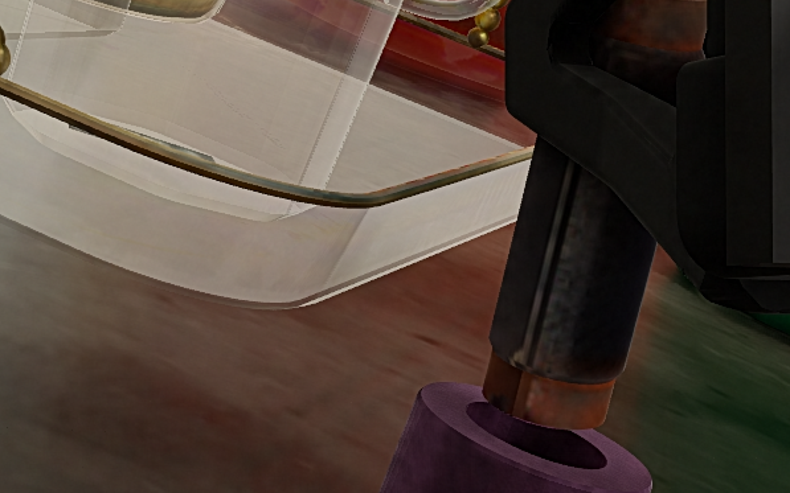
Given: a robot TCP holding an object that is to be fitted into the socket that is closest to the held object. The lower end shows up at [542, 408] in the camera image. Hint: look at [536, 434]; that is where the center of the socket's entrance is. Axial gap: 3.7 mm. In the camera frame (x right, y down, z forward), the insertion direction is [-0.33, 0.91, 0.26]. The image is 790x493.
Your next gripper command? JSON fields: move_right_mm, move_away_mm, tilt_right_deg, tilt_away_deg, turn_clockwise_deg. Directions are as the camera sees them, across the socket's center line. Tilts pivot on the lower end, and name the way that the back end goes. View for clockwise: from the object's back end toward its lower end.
{"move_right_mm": 0.6, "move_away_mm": -0.2, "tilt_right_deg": 8, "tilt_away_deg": 5, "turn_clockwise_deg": 0}
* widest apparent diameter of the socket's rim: 152 px
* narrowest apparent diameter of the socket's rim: 38 px
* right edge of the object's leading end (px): [603, 424]
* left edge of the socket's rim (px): [465, 406]
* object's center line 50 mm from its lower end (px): [634, 39]
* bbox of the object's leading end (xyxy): [481, 383, 603, 433]
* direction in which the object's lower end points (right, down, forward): [-0.18, 0.93, 0.32]
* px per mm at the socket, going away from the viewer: 1.9
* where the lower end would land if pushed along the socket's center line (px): [532, 432]
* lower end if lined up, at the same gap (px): [546, 409]
